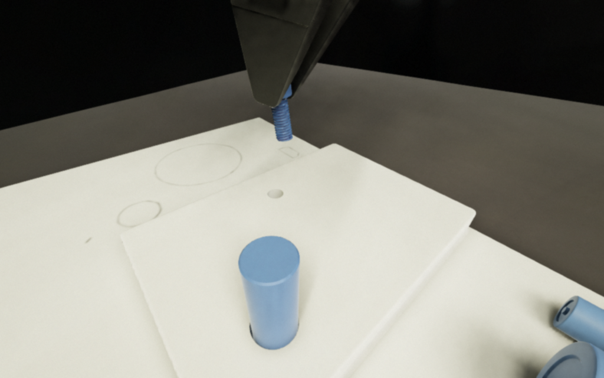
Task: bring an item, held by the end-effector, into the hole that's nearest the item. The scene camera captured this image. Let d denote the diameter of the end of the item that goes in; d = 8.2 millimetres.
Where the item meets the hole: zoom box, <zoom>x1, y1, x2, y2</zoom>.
<zoom>200, 70, 360, 230</zoom>
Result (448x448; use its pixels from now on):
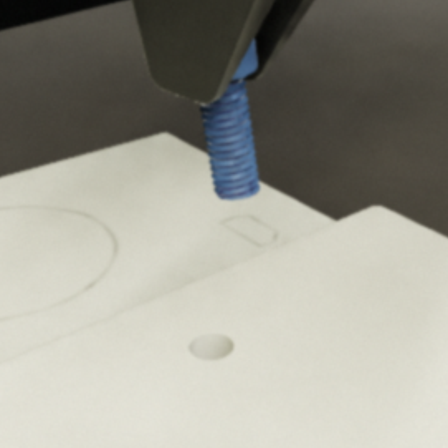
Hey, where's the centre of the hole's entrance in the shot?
(211,345)
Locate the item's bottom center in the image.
(237,190)
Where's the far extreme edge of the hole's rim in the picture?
(211,332)
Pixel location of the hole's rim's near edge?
(211,359)
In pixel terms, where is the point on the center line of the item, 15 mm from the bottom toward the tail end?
(224,106)
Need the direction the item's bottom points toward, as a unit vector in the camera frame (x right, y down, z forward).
[0.11, 0.83, 0.55]
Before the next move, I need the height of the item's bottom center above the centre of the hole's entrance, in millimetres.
34 mm
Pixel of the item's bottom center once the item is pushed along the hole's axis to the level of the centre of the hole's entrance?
(240,344)
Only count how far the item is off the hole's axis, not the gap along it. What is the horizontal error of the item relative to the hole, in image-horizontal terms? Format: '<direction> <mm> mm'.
right 6 mm
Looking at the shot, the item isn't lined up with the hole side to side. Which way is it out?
Right
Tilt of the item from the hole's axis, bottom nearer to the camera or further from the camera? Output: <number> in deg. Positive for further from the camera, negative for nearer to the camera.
-3.7
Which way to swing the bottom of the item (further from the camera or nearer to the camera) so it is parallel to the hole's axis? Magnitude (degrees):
further, 3.7°
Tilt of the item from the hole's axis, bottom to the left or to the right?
right
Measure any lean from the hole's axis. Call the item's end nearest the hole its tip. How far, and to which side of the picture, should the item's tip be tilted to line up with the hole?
7.1° to the left
